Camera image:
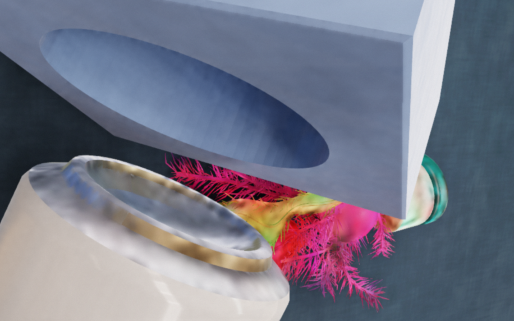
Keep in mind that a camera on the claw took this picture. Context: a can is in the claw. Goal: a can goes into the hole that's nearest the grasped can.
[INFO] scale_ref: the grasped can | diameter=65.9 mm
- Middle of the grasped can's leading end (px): (175, 201)
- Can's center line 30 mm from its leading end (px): (120, 315)
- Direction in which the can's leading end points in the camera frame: [0.44, -0.90, -0.07]

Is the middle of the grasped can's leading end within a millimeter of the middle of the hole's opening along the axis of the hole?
No
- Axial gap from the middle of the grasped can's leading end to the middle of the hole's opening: 21.2 mm
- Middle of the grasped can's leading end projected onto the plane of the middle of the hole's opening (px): (208, 118)

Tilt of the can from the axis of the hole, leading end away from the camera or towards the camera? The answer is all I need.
Towards

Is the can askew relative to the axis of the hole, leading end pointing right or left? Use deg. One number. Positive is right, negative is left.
4

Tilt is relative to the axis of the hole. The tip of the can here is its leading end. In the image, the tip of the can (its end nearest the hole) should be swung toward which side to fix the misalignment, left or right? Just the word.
left
